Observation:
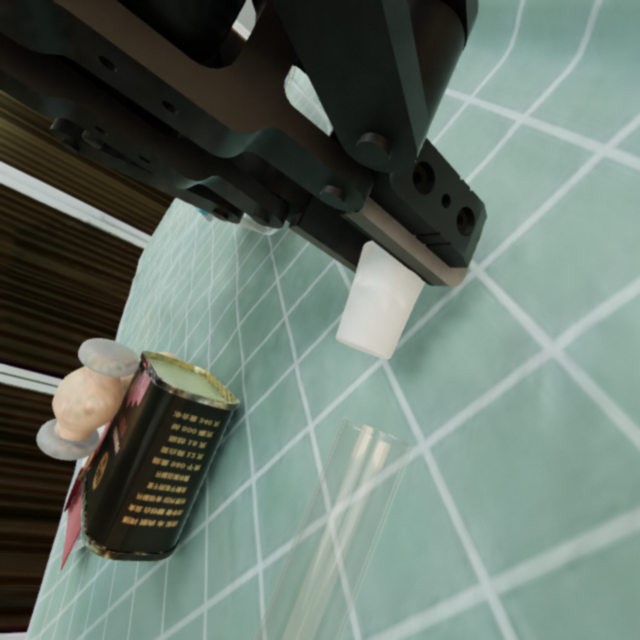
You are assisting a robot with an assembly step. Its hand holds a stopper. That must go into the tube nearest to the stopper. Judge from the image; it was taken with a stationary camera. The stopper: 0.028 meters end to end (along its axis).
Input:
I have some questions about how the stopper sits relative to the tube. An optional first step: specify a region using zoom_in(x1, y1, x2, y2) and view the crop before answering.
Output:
zoom_in(120, 260, 420, 560)
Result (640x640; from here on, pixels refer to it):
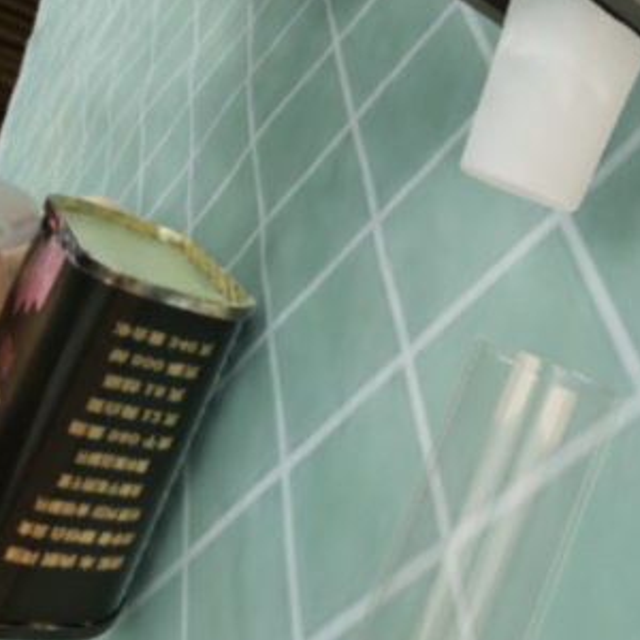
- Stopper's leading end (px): (516, 190)
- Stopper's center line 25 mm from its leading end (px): (584, 12)
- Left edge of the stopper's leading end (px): (458, 168)
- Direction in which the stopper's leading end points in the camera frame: [-0.37, 0.92, -0.10]
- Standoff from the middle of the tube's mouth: 18.7 mm
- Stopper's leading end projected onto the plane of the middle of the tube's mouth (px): (460, 329)
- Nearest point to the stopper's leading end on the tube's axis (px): (603, 227)
